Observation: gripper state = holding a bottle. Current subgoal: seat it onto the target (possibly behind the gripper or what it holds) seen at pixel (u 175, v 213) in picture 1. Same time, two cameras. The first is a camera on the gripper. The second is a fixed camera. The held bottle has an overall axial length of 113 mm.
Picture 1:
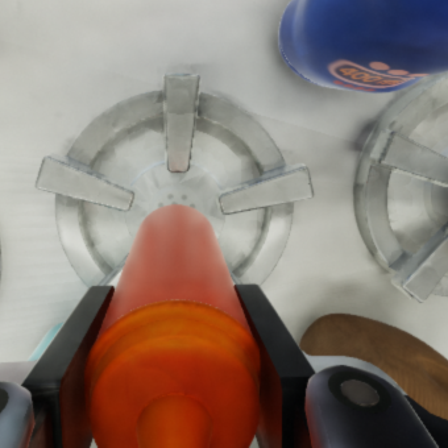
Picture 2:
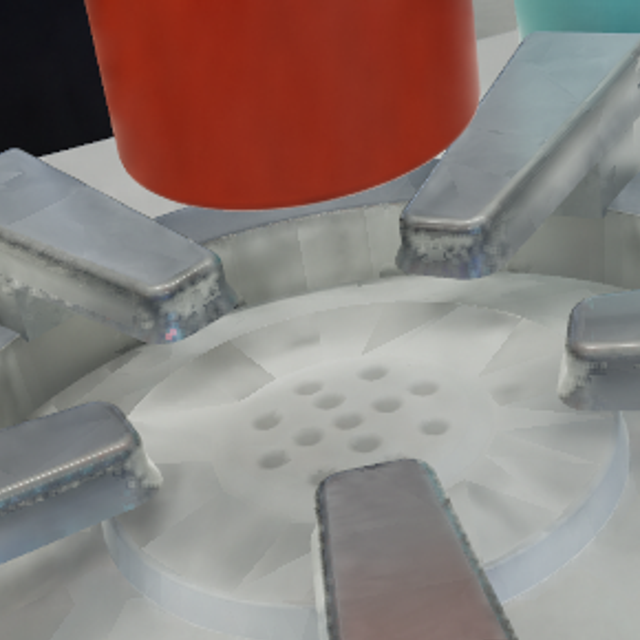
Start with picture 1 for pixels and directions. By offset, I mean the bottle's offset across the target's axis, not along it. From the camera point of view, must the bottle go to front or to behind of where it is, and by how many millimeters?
To front, 5.0 mm
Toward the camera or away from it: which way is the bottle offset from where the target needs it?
Away
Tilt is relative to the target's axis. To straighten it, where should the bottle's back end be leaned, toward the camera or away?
It should be leaned away from the camera.
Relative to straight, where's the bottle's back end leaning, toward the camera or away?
It's leaning toward the camera.
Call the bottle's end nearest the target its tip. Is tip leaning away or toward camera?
away
